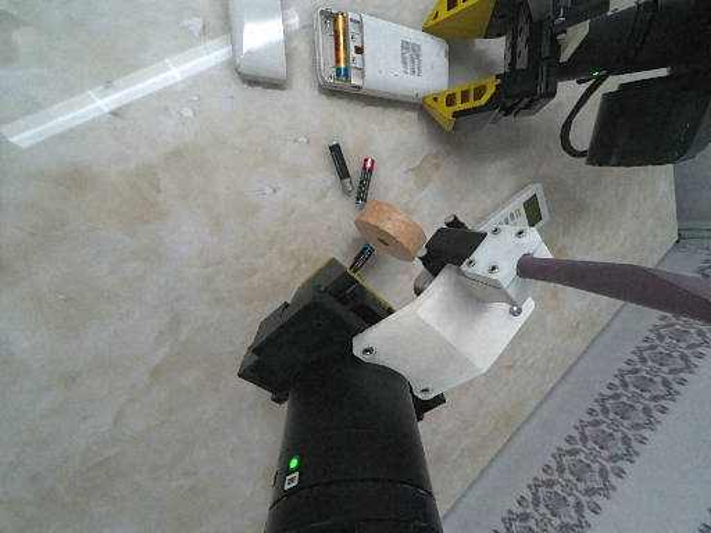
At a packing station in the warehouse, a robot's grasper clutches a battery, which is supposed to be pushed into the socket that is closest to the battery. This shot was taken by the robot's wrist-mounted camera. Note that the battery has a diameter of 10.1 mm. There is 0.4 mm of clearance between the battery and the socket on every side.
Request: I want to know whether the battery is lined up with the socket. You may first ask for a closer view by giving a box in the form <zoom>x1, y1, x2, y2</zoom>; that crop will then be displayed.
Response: <zoom>280, 180, 420, 320</zoom>
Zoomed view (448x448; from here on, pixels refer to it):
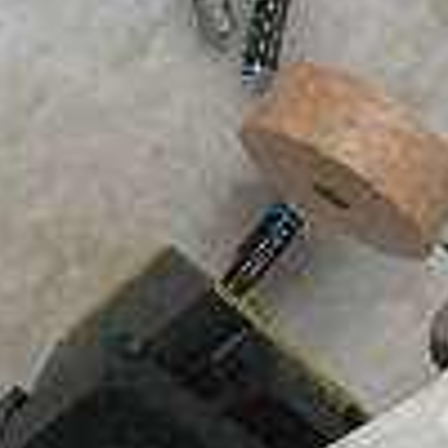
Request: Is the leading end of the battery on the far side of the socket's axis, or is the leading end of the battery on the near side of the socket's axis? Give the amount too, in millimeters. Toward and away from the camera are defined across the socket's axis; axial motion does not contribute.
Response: Unclear from this view: somewhere between 3.0 mm to the far side and 21.0 mm to the far side. I'd look again from closer, or from another side.
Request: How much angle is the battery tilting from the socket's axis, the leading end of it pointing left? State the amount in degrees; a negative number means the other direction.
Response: -3
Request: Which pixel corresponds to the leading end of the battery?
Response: [290, 212]
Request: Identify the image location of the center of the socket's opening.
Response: [330, 196]
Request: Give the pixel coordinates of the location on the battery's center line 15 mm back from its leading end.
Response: [254, 258]
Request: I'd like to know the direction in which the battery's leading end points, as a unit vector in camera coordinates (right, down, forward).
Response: [0.61, -0.79, 0.13]
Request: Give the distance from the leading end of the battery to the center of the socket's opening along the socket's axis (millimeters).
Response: 7.1
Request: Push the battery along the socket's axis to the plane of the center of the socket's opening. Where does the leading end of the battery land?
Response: [306, 189]
